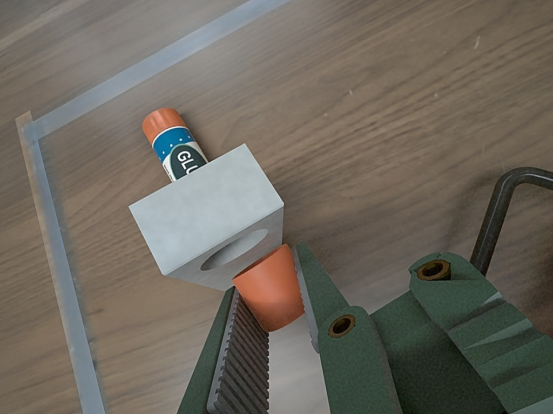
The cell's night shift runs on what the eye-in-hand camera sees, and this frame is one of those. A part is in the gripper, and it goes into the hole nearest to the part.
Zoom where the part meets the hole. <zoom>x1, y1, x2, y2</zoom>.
<zoom>170, 210, 310, 350</zoom>
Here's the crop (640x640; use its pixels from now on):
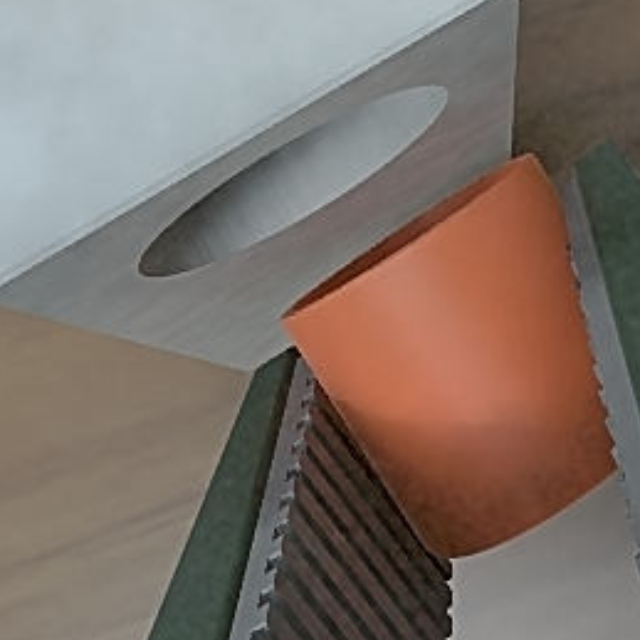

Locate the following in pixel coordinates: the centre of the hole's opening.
[298, 183]

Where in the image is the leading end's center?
[406, 233]

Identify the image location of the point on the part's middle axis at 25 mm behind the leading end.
[555, 466]

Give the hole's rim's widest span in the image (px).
355 px

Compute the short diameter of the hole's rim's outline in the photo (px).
73 px

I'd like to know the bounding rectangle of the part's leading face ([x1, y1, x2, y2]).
[278, 152, 532, 318]

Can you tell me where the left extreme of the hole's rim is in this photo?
[143, 275]

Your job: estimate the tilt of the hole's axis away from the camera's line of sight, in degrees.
78 degrees

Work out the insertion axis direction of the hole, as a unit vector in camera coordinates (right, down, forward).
[-0.52, -0.81, 0.25]

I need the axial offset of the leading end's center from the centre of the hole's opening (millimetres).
5.4 mm

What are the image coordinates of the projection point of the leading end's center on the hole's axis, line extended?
[332, 241]

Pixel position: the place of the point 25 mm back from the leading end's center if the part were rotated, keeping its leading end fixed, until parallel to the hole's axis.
[552, 478]

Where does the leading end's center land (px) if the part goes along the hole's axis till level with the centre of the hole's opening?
[377, 183]

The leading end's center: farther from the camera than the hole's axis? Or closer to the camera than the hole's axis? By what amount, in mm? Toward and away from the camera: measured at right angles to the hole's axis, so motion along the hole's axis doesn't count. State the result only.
farther, 18.1 mm

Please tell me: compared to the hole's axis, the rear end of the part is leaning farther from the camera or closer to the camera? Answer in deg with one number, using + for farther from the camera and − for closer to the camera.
12

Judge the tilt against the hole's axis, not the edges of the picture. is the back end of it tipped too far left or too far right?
right

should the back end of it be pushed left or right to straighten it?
left
